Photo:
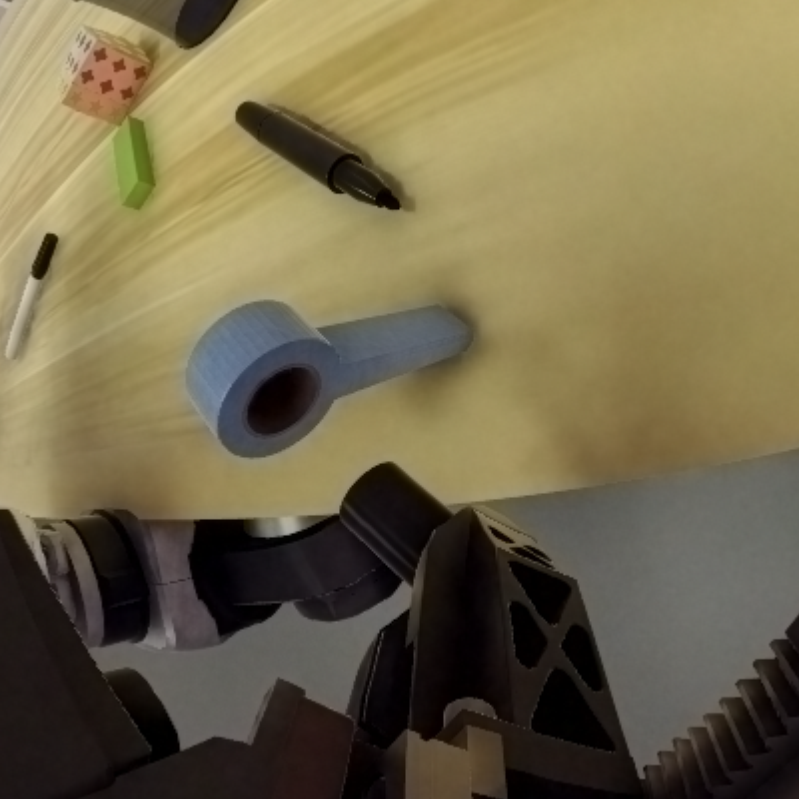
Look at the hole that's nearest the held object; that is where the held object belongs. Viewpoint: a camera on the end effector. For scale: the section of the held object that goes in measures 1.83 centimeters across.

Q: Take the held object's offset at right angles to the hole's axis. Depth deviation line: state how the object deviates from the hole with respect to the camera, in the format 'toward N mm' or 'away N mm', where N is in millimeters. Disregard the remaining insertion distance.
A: away 2 mm
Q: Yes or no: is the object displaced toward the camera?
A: No
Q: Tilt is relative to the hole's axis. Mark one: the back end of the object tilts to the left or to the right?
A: right
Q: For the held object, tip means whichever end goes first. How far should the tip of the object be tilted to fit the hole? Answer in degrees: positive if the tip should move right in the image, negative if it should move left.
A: +3°
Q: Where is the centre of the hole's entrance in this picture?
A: (282, 402)
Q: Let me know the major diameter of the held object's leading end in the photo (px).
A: 79 px
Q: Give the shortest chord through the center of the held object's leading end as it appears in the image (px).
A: 34 px
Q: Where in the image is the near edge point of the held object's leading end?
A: (356, 478)
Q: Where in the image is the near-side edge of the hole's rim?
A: (265, 381)
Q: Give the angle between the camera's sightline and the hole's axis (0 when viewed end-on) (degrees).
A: 53°
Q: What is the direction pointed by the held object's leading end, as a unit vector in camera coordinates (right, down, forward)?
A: [-0.74, -0.50, 0.45]
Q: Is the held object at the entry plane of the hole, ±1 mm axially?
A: no
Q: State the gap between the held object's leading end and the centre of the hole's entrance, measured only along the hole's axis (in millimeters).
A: 34 mm
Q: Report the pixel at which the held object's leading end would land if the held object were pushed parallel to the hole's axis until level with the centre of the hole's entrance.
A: (287, 403)
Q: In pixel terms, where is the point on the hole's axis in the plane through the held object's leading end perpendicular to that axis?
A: (364, 491)
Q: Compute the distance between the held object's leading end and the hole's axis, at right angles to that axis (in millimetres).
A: 2 mm
